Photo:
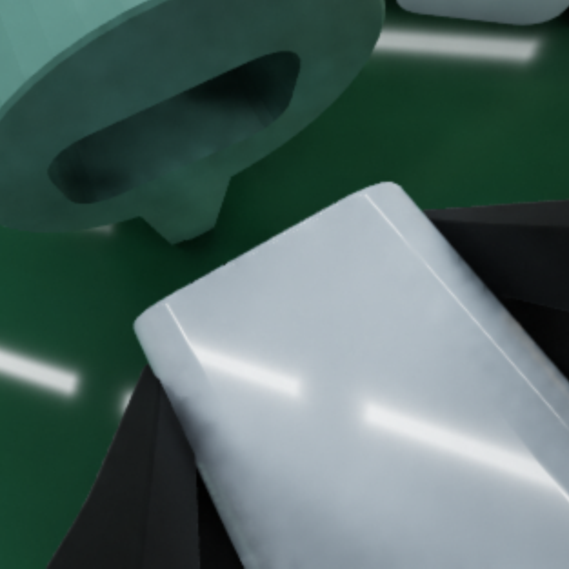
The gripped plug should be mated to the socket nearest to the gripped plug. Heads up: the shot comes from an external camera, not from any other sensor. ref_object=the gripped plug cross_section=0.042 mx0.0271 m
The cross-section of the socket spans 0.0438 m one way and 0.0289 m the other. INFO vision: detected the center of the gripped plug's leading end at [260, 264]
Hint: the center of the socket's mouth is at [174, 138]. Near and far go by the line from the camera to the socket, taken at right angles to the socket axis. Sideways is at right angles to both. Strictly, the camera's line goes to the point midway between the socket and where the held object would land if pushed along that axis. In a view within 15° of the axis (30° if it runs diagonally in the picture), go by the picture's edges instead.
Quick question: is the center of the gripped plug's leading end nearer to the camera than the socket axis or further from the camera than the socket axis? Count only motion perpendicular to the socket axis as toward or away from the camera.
Further
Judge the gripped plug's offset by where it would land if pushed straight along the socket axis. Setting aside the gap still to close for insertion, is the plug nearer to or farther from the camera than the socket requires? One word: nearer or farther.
farther
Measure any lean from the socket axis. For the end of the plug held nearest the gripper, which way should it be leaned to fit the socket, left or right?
left
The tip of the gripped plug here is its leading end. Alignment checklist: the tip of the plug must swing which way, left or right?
right
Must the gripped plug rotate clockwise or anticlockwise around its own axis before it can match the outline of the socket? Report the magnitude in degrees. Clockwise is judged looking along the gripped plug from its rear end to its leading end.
Clockwise, 11 deg
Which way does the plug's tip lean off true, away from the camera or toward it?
Away
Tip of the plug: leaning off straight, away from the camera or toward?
Away
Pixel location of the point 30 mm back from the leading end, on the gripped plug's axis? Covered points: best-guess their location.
[393, 474]
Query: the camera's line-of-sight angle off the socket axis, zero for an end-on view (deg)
67 deg
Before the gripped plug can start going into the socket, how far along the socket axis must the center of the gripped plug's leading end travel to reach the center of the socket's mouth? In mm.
24.6 mm
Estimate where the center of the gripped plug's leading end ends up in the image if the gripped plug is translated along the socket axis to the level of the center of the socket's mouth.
[191, 134]
